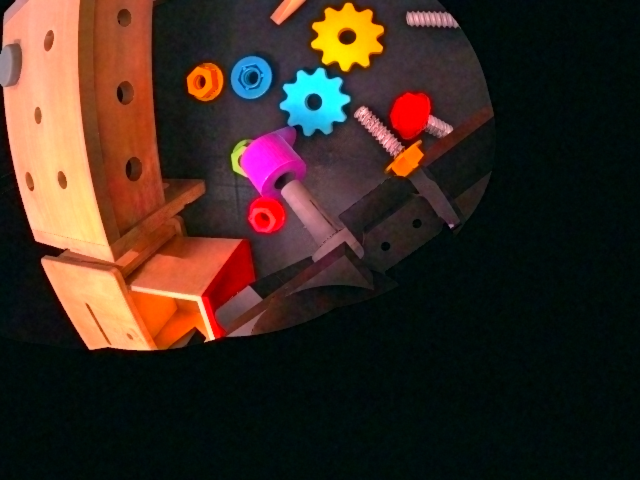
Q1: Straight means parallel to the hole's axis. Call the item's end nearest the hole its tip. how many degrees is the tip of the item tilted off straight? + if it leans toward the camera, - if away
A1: +5°

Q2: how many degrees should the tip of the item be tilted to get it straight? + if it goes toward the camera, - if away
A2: -5°
